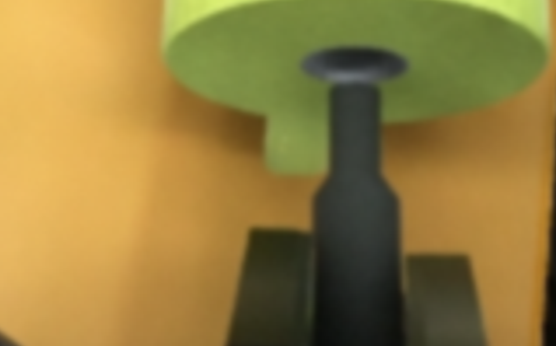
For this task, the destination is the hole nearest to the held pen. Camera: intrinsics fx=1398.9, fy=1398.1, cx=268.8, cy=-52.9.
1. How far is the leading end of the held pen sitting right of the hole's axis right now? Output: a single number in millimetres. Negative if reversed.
0.0

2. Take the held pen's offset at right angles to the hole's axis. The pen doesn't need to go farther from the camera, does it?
No, it doesn't.

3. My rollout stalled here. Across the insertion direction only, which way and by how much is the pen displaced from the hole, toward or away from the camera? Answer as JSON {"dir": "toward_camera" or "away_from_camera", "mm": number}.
{"dir": "away_from_camera", "mm": 2.0}

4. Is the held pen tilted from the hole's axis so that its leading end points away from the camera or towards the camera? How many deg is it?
1 degree away
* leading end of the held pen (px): (354, 90)
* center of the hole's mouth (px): (354, 65)
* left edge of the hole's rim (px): (304, 65)
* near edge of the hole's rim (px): (354, 47)
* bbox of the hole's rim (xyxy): [304, 47, 405, 82]
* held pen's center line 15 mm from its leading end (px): (355, 219)
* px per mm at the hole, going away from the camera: 3.0
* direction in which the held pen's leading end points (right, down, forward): [0.02, -0.90, 0.44]
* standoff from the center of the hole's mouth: 2.3 mm
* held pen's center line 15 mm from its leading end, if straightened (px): (354, 220)
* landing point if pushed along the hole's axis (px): (354, 71)
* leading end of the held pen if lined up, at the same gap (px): (354, 84)
